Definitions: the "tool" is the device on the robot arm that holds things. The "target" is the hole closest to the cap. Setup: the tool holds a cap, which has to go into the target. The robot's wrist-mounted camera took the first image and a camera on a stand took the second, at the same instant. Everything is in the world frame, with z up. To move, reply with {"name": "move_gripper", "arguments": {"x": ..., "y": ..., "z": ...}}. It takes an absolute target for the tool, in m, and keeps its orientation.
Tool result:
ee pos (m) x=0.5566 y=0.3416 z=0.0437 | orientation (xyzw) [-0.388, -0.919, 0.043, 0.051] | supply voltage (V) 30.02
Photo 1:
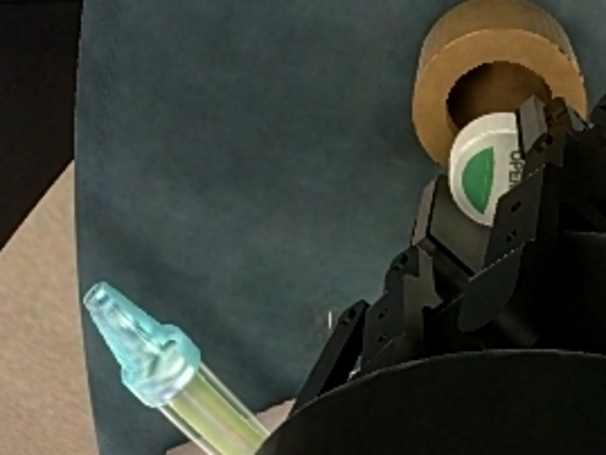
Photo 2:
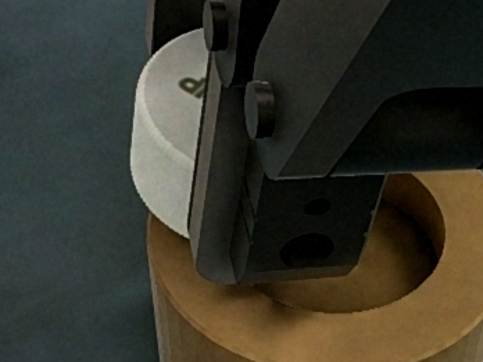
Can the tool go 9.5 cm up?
{"name": "move_gripper", "arguments": {"x": 0.5566, "y": 0.3416, "z": 0.1387}}

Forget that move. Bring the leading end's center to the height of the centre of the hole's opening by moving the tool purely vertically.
{"name": "move_gripper", "arguments": {"x": 0.5566, "y": 0.3416, "z": 0.0395}}
